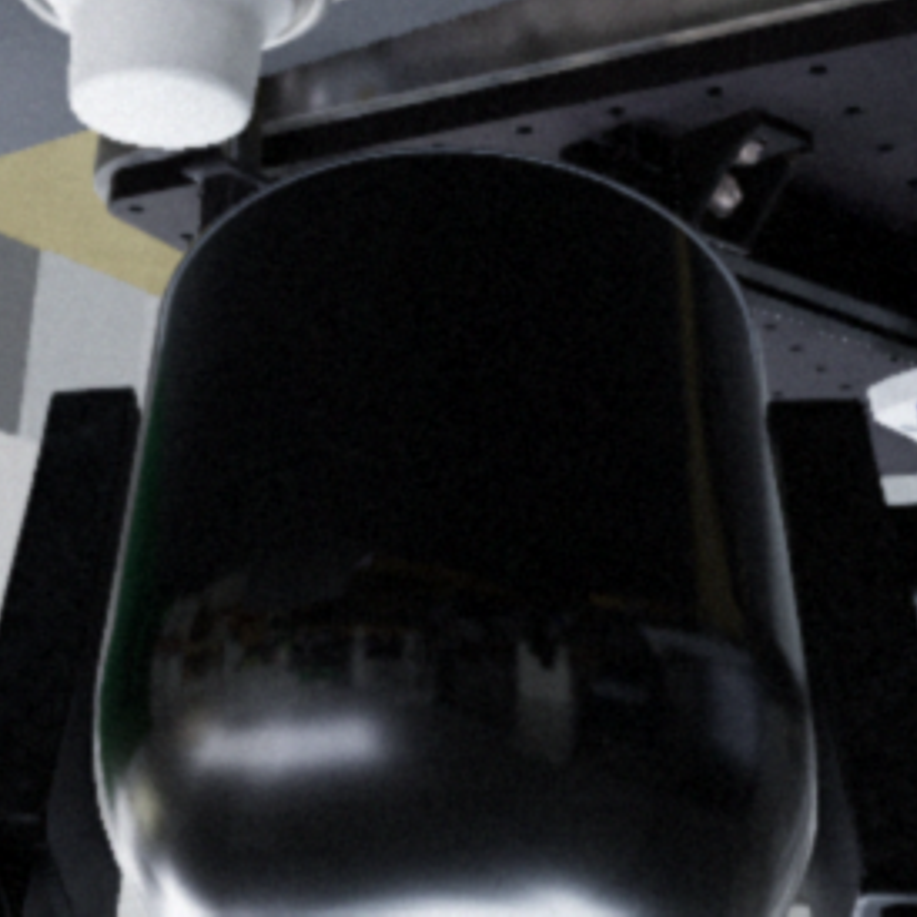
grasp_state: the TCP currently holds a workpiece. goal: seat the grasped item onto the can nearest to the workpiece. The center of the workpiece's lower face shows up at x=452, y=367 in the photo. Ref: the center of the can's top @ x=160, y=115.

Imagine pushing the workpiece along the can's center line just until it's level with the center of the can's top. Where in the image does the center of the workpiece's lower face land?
x=451, y=132
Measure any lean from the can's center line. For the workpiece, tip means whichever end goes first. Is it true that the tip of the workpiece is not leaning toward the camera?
Yes
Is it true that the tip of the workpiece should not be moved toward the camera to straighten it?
No
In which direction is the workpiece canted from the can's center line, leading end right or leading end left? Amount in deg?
3° right
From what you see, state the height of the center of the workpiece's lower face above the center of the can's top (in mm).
22.6
